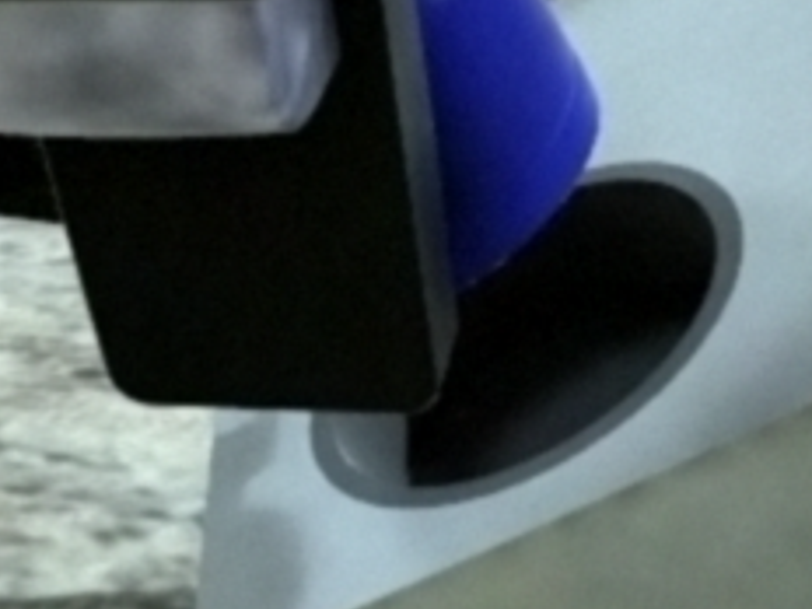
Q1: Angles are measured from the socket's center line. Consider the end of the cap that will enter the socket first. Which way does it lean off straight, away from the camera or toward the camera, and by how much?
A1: Away from the camera, 3°

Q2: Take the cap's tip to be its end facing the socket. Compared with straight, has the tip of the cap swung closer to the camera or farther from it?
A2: farther

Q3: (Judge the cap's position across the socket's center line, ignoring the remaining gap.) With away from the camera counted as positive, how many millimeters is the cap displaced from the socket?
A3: -1 mm

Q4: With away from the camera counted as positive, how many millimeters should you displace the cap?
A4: 1 mm

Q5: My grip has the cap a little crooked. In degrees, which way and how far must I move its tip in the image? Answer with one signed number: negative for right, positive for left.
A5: -3°

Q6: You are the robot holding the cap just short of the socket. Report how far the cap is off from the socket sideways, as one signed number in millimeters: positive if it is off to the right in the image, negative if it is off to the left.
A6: -2 mm

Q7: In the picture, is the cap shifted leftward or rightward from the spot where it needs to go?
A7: It's shifted leftward.
